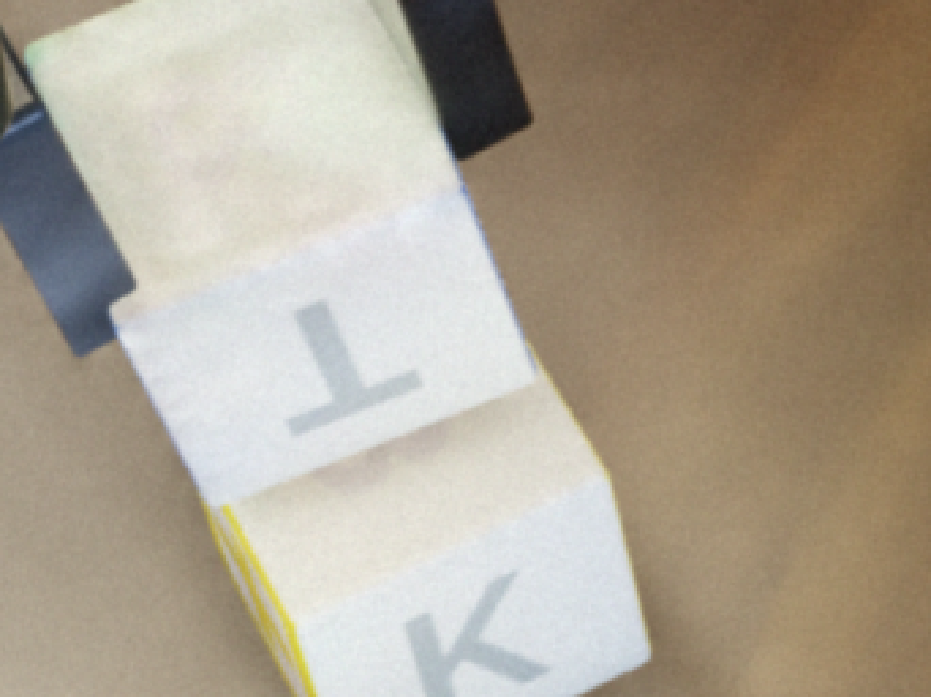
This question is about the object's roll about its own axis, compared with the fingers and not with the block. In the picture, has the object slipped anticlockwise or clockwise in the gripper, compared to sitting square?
clockwise

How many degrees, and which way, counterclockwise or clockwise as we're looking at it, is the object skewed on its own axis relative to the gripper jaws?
8 degrees clockwise

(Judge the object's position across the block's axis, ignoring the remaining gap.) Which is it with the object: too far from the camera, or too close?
Too far from the camera, 11 mm.

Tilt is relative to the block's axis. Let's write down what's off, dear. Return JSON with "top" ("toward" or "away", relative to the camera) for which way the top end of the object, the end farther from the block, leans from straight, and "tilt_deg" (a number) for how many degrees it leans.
{"top": "toward", "tilt_deg": 6}

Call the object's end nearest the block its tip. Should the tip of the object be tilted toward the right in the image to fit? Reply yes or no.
no

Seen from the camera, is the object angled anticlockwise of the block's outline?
No

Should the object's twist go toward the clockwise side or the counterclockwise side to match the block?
counterclockwise

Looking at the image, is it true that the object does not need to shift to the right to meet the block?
No
